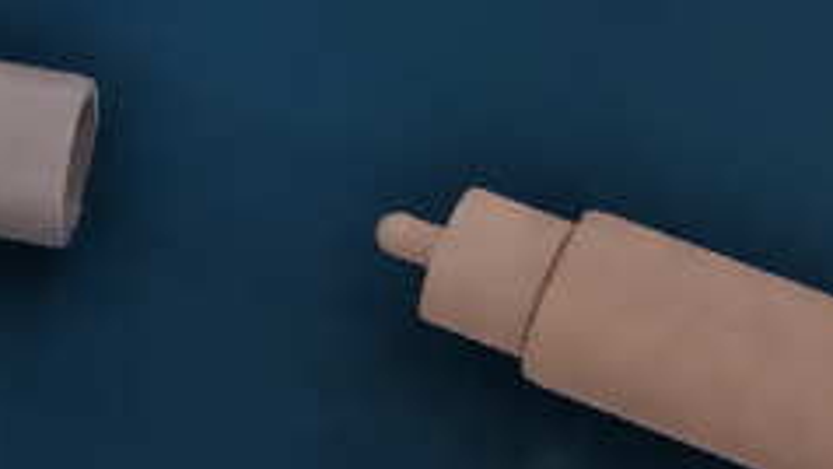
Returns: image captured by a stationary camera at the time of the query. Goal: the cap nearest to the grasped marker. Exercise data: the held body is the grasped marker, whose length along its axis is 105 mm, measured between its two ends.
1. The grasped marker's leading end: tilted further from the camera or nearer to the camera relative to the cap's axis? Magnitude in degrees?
11.0° further

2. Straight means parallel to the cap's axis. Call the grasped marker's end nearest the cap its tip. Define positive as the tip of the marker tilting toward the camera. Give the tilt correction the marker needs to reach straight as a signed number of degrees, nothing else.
11.0

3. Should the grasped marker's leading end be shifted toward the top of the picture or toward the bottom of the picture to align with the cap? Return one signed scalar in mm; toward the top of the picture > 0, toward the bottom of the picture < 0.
0.6

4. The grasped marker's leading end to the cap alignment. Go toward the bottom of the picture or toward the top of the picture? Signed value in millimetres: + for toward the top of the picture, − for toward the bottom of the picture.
0.6

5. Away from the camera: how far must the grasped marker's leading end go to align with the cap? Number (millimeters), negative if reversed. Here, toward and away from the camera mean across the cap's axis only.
2.0

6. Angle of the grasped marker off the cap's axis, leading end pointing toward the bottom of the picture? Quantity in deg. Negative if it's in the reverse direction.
-10.5

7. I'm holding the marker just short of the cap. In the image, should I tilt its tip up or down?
Down
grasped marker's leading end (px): [378, 226]
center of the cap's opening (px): [78, 163]
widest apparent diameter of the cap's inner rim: 146 px
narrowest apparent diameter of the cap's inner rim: 19 px
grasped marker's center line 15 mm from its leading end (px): [602, 311]
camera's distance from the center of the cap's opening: 17.8 cm
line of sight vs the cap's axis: 82.4°
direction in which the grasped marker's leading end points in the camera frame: [-0.85, -0.37, 0.37]
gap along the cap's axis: 20.1 mm
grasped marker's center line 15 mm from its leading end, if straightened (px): [616, 269]
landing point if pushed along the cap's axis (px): [73, 171]
